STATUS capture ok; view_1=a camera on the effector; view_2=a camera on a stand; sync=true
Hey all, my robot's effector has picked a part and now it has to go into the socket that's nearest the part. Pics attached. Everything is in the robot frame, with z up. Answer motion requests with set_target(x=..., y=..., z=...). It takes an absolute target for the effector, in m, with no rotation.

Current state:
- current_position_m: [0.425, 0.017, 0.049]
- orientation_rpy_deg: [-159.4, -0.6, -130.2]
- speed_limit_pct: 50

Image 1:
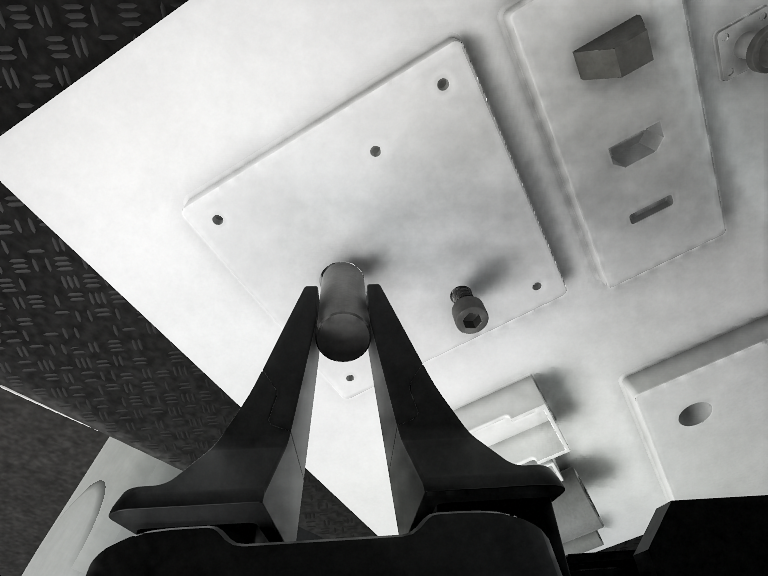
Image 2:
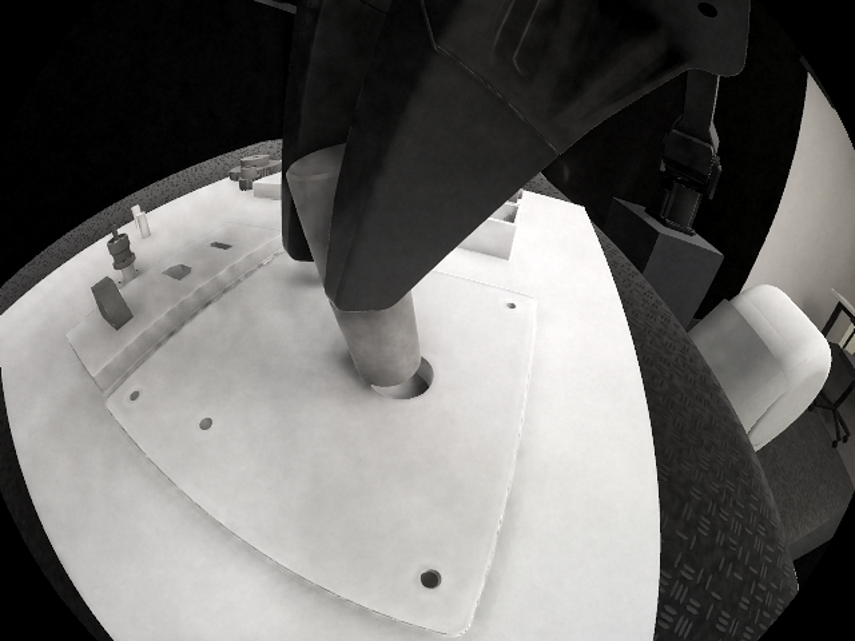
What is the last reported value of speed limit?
50%
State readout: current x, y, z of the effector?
[0.425, 0.017, 0.049]
